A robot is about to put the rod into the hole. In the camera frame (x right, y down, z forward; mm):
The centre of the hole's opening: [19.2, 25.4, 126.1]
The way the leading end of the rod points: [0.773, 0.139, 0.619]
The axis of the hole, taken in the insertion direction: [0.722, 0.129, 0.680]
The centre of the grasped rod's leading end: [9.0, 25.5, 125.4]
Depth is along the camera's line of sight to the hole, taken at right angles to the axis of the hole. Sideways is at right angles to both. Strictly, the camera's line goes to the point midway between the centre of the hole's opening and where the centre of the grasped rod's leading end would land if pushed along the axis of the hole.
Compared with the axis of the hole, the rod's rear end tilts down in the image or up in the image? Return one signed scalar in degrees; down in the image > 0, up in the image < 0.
-1
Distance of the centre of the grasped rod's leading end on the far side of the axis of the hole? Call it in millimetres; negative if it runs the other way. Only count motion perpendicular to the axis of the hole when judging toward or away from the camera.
+7
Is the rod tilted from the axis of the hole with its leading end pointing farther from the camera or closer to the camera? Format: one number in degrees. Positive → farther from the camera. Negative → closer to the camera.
-4
